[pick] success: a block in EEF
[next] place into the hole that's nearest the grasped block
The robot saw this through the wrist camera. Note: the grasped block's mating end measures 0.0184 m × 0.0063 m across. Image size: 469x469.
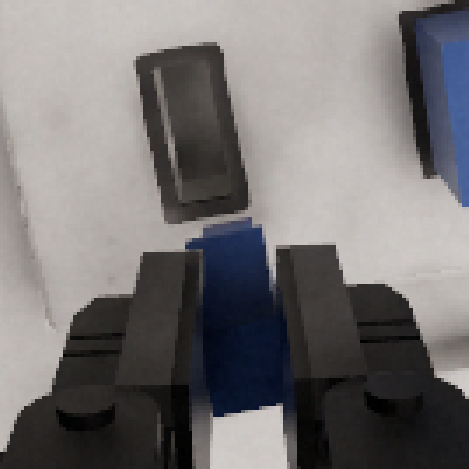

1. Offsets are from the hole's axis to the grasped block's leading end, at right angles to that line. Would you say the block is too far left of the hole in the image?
No
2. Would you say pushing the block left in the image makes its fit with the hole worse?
No
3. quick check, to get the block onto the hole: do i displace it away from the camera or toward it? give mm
toward the camera, 15.3 mm
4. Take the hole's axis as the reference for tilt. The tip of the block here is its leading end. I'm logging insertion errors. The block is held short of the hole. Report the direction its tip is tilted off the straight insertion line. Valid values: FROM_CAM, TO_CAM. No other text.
FROM_CAM
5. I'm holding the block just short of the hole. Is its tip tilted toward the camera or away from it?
Away from the camera.
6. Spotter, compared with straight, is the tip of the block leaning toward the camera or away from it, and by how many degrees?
Away from the camera, 5°
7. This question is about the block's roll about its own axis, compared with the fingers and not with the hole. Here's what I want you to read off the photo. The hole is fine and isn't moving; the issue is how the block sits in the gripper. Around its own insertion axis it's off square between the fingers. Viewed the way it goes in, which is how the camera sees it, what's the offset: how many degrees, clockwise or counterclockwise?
9 degrees counterclockwise
